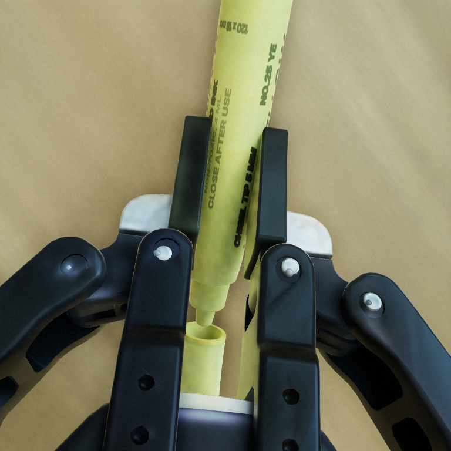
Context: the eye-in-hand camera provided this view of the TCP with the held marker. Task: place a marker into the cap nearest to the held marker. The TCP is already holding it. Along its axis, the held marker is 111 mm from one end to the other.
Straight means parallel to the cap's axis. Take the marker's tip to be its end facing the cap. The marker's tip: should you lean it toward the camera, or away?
toward
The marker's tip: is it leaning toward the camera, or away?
away
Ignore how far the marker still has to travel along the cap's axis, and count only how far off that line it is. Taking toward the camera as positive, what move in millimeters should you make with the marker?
-3.5 mm
